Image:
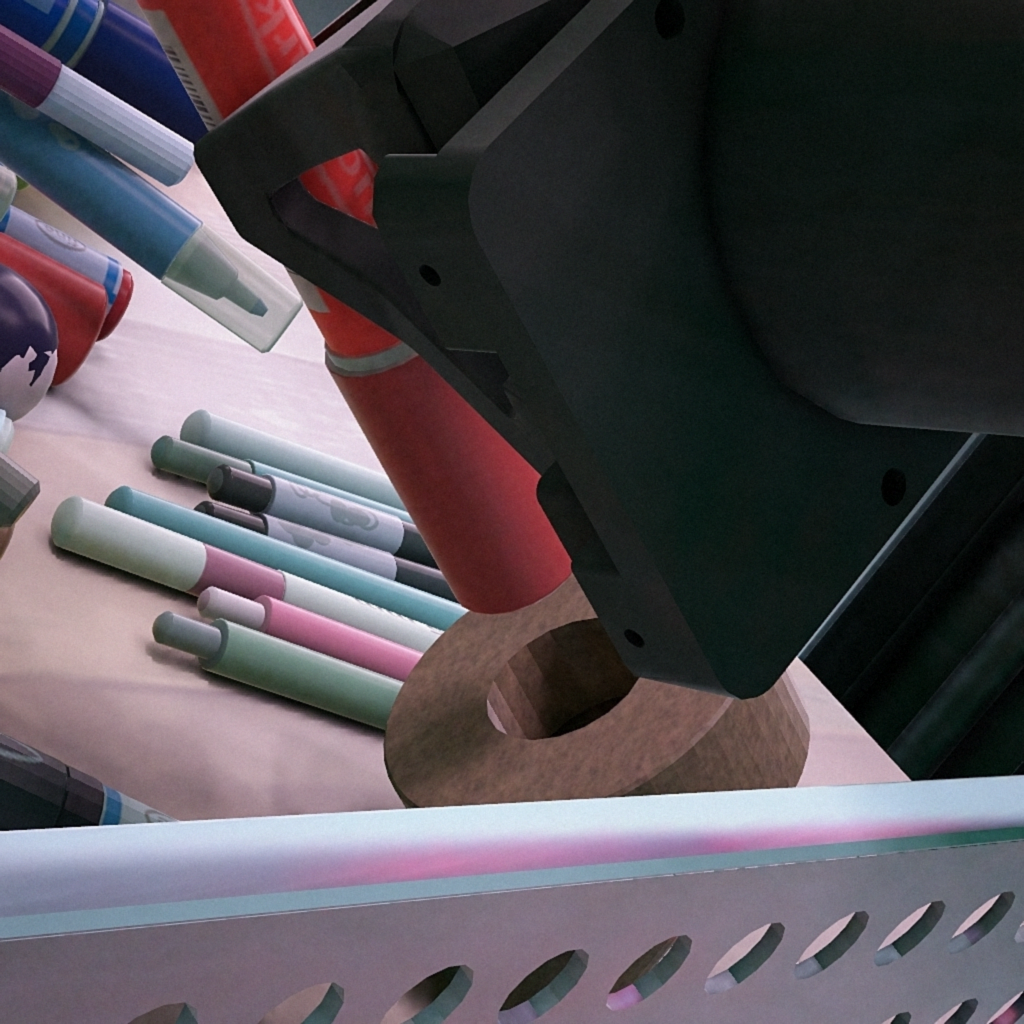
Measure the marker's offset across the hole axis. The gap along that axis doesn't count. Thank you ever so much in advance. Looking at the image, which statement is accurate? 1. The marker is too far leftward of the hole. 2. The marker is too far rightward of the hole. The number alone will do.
2
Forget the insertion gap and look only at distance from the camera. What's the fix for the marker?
Move it toward the camera.
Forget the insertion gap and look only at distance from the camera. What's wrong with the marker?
Too far from the camera.
